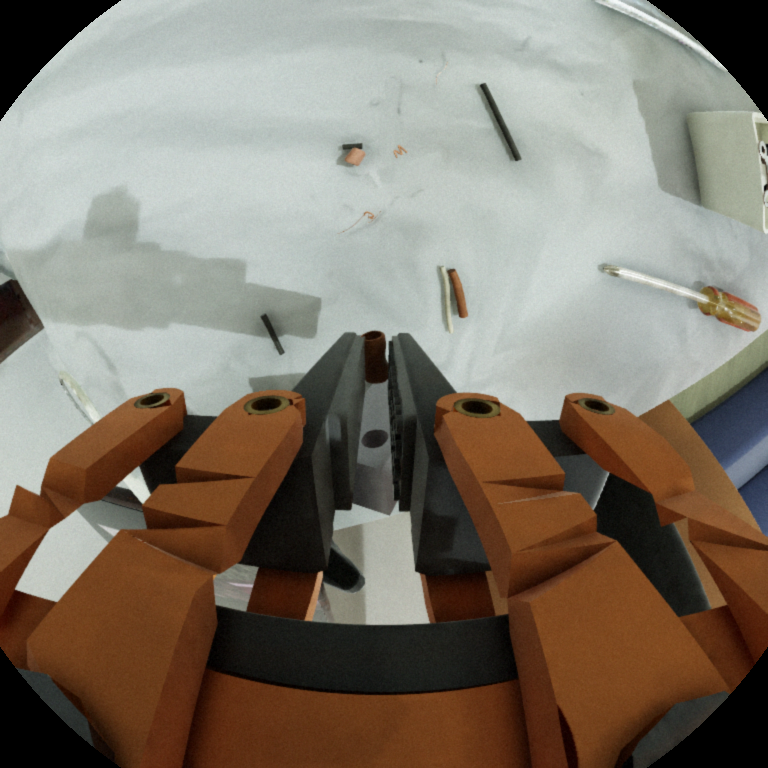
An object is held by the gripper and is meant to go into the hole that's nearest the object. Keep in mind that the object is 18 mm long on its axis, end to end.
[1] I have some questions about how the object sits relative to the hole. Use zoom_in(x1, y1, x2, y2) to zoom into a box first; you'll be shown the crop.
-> zoom_in(280, 300, 480, 500)
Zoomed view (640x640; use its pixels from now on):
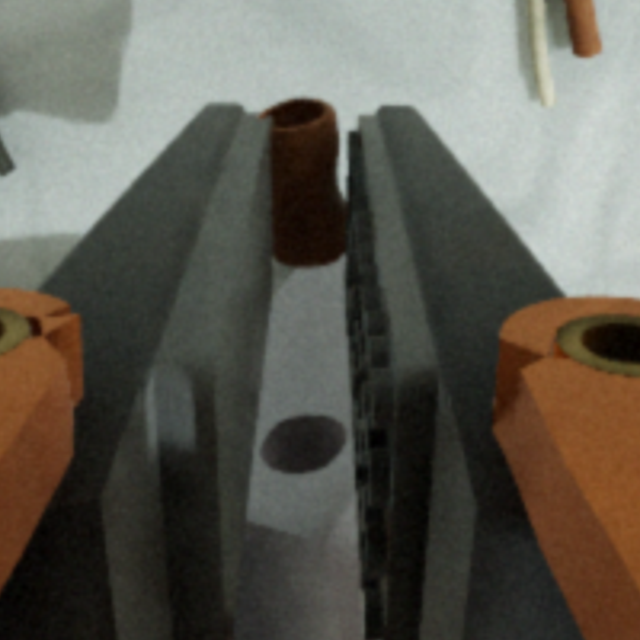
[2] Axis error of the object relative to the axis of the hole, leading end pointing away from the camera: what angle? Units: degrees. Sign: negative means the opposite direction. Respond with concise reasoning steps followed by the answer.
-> Leading end at (313, 252)
10 mm back along its center line: (303, 175)
If it were straight, that would be at (302, 175)
The difference has a component of 0.7 px closer to the camera
At about 4.65 px/mm, that's 0.7 / 4.65 = 0.2 mm
Its rear end leans asin(0.2 / 10) = 1° that way, so its leading end points farther from the camera
Answer: 1
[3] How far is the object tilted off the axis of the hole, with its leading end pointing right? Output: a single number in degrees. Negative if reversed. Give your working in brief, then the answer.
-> Leading end at (313, 252)
10 mm back along its center line: (303, 175)
If it were straight, that would be at (302, 175)
The difference has a component of 1.4 px right
At about 9.42 px/mm, that's 1.4 / 9.42 = 0.1 mm
Its rear end leans asin(0.1 / 10) = 1° that way, so its leading end points left
Answer: -1
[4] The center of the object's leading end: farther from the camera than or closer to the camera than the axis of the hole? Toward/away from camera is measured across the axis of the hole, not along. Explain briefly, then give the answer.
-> Leading end at (313, 252), hole at (304, 443)
Gap along the axis ≈ 24.9 mm
Pushed straight in, it lands at (337, 414)
Its miss has a component of 23.2 px farther from the camera
Scale that way ≈ 5.52 px/mm
Offset = 23.2 / 5.52 = 4.2 mm
Answer: farther
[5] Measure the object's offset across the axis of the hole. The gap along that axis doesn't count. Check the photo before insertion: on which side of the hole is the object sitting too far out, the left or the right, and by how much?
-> The right, 4.6 mm
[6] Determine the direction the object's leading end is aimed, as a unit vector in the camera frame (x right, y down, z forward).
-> [0.09, 0.81, 0.58]
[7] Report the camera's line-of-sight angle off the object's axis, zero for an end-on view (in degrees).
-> 55°
